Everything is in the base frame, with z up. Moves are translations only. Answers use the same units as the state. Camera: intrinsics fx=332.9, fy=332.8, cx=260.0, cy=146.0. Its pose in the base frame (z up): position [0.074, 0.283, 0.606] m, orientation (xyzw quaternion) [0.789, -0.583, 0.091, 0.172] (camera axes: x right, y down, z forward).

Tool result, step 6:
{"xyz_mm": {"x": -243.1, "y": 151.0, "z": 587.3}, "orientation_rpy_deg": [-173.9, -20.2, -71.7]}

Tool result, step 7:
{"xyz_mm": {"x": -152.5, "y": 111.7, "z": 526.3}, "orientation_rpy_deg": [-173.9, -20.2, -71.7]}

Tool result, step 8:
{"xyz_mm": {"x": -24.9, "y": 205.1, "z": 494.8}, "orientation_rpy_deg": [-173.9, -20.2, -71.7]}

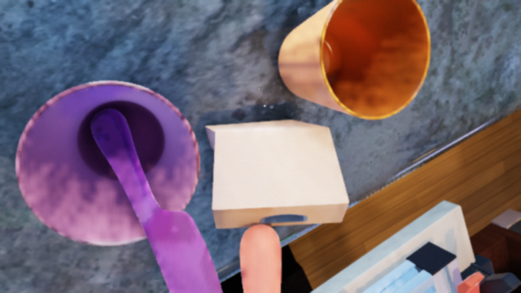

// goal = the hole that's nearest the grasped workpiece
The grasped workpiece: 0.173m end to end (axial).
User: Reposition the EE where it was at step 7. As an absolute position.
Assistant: {"x": -152.5, "y": 111.7, "z": 526.3}
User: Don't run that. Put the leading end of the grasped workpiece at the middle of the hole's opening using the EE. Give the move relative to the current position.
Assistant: {"x": 9.1, "y": -9.5, "z": 6.1}
